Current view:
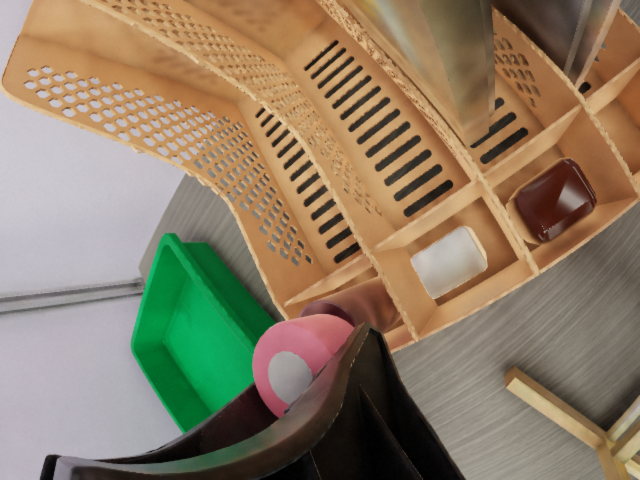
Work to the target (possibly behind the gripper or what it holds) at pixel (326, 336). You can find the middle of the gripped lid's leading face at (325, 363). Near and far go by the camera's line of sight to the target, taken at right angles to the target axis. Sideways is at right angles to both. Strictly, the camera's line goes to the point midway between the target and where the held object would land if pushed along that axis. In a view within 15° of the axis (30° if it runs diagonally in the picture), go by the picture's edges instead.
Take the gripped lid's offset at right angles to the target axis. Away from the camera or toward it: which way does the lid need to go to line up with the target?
away

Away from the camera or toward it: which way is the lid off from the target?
toward

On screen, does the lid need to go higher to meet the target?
Yes

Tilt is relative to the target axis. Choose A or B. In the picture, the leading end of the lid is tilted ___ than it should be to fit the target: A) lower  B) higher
A

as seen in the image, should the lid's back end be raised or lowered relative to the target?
it should be lowered.
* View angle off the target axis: 35 degrees
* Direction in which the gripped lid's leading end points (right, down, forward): [0.55, 0.08, 0.83]
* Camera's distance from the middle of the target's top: 17.3 cm
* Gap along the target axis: 33 mm
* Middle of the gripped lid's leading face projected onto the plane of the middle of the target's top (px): (356, 340)
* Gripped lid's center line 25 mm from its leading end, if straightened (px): (292, 386)
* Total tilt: 7 degrees
